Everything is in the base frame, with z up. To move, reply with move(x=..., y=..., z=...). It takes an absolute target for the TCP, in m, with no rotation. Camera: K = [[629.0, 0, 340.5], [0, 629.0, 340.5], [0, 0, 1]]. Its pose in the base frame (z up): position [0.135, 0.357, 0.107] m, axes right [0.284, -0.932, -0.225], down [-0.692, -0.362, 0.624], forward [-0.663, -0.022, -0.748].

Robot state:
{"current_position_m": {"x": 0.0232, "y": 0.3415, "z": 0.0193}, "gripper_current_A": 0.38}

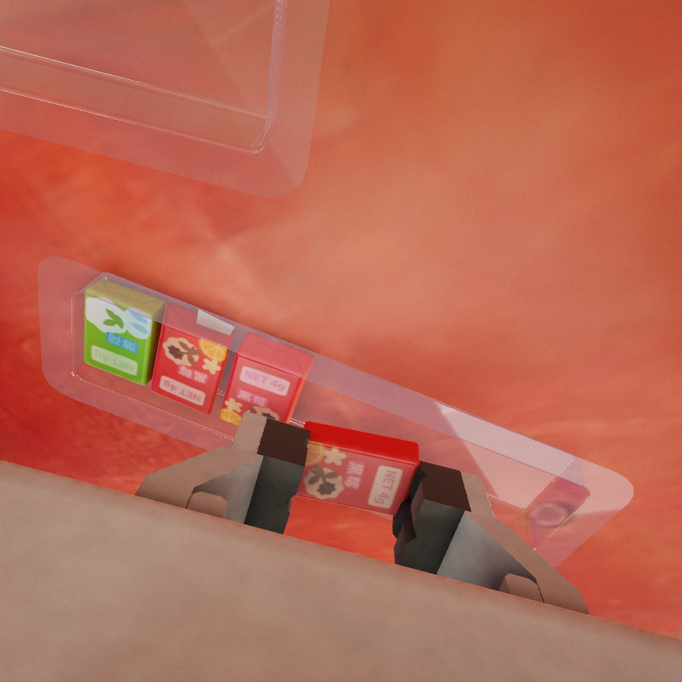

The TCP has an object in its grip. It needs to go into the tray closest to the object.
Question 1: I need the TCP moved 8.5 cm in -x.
move(x=-0.0618, y=0.3415, z=0.0193)
